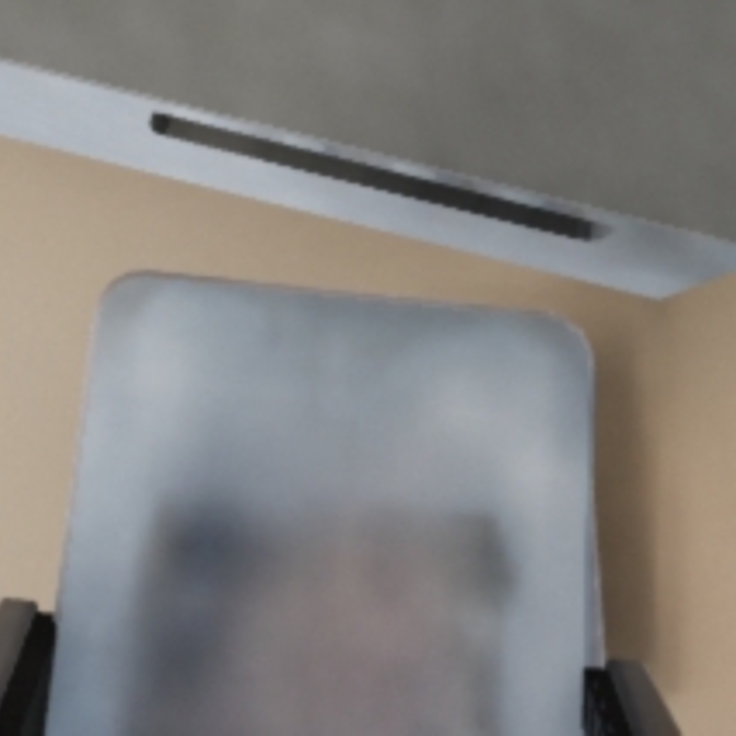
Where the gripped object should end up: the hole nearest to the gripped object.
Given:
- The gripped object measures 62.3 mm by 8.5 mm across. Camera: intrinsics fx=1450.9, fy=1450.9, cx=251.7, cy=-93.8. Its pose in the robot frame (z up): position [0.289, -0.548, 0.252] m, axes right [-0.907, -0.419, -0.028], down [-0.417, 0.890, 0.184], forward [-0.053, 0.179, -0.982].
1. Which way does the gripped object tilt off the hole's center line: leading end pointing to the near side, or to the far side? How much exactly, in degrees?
Near side, 4.8 degrees
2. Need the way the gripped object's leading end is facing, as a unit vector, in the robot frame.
[0.28, -0.82, -0.50]
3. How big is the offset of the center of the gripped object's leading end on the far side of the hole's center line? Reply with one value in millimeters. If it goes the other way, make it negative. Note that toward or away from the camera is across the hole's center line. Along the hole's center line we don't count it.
-11.3
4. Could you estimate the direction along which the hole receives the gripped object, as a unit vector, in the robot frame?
[0.15, -0.81, -0.56]
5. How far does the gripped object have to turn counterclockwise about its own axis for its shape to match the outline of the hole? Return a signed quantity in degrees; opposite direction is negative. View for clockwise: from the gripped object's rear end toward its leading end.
-4.8
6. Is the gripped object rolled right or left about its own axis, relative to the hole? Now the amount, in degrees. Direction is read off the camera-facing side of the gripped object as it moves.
Left, 4.8 degrees
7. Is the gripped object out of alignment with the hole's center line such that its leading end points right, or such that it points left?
Left
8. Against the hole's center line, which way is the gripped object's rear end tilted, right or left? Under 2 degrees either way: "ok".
Right
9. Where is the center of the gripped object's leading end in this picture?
(345, 292)
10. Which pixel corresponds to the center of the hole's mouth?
(379, 179)
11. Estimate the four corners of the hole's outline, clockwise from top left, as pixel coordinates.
(152, 110), (621, 228), (593, 243), (147, 132)
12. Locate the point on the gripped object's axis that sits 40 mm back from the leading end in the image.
(318, 641)
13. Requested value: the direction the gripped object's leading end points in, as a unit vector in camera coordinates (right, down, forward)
[0.10, -0.94, 0.33]
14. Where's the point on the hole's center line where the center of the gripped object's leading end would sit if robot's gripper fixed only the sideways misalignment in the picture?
(354, 309)
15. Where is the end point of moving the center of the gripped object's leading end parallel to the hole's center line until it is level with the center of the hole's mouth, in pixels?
(371, 155)
